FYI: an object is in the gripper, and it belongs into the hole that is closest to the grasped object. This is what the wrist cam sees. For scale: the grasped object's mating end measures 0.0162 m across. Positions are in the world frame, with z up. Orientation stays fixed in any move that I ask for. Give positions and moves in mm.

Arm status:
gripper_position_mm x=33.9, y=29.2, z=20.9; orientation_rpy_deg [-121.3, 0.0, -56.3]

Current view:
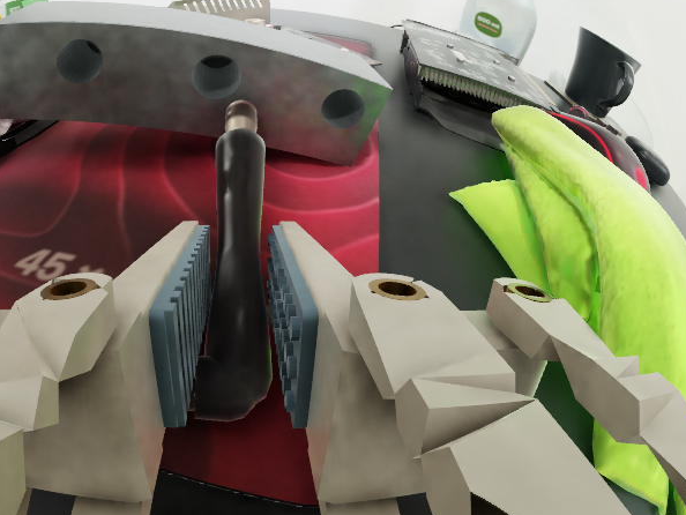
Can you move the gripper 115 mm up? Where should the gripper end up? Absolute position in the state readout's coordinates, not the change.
x=33.9, y=29.2, z=135.9
